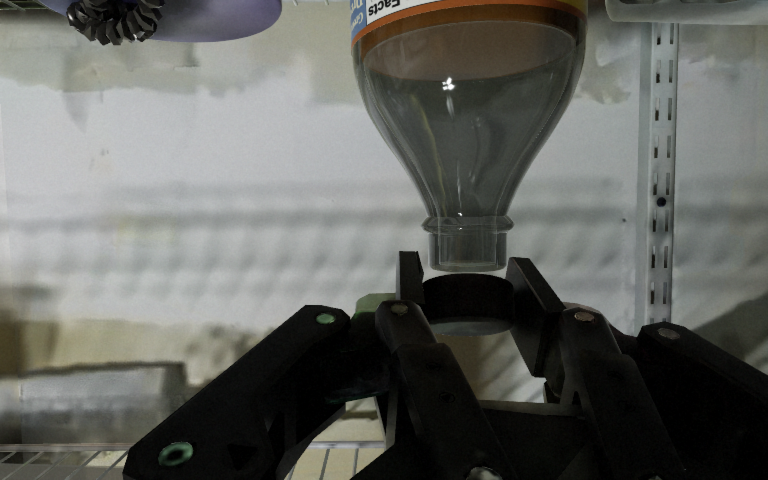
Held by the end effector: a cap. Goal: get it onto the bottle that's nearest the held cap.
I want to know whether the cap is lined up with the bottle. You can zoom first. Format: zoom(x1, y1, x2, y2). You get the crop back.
zoom(390, 230, 550, 390)
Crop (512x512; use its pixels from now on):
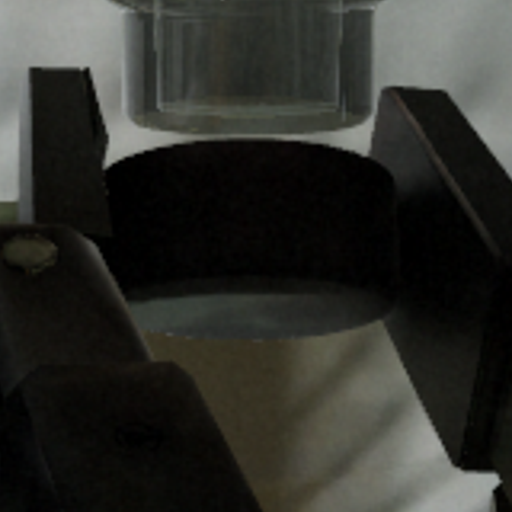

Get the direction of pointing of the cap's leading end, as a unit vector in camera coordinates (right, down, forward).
[0.04, -0.92, 0.39]

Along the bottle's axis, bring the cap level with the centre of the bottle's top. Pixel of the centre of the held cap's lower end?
(242, 117)

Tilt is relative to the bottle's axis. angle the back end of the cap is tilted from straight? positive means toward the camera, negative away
+27.1°

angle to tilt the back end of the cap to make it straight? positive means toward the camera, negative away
-27.1°

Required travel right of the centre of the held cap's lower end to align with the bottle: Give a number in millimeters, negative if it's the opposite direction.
0.4

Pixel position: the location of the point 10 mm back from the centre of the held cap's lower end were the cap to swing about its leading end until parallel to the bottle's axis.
(241, 283)

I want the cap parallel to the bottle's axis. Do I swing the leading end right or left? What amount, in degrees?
1.7 degrees right

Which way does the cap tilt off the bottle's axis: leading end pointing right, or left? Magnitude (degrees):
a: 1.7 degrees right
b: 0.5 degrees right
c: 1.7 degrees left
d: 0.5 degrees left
c

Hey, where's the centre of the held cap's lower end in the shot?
(242, 186)

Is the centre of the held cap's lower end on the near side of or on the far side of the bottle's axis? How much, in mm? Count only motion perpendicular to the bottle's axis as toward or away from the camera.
Hard to tell from this view: probably between 2.0 mm to the near side and 10.0 mm to the far side. A closer look or another angle would help.

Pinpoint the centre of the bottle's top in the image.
(246, 121)
